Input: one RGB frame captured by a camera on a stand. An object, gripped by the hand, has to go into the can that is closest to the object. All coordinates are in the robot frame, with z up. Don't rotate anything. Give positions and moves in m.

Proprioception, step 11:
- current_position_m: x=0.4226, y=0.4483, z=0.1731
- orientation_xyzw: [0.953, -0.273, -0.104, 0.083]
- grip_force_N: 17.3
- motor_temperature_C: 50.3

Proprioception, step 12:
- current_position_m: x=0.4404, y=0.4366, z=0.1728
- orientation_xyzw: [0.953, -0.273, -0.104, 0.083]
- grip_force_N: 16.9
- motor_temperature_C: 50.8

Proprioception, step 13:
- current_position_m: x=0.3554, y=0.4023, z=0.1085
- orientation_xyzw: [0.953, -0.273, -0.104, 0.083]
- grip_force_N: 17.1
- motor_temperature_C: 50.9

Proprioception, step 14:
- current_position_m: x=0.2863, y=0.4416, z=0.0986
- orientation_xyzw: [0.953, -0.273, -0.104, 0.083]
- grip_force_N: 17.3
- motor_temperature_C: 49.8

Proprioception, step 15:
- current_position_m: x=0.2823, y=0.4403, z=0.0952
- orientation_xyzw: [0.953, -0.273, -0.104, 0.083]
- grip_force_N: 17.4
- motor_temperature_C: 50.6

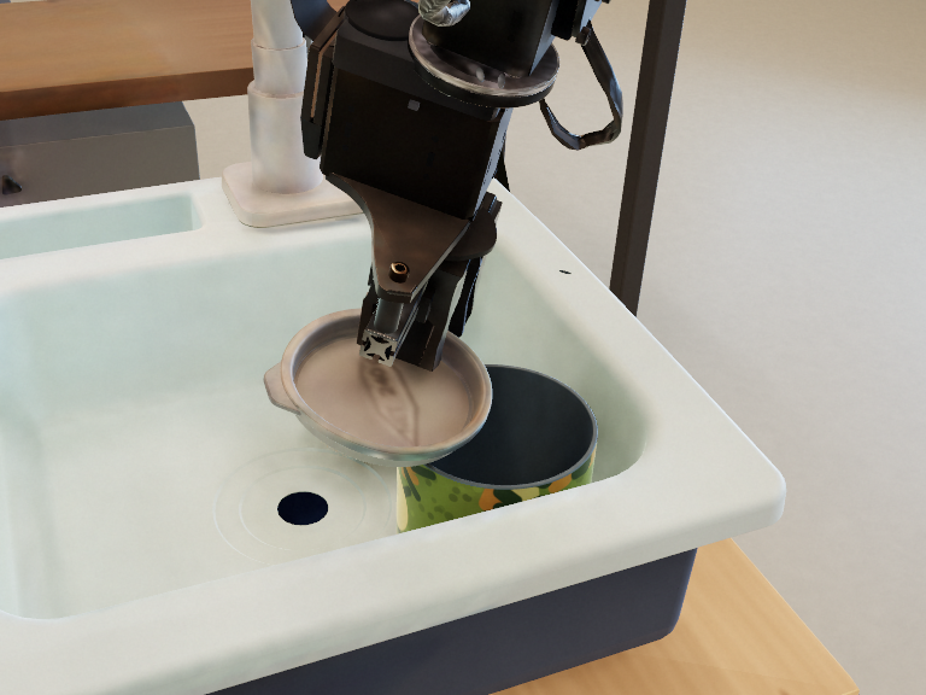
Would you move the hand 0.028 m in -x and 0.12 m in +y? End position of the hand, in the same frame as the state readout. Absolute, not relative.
x=0.2543, y=0.5603, z=0.0952
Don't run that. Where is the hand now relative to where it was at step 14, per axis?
x=-0.0040, y=-0.0013, z=-0.0034
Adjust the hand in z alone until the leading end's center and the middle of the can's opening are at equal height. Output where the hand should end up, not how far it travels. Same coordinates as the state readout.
x=0.2823, y=0.4403, z=0.0879
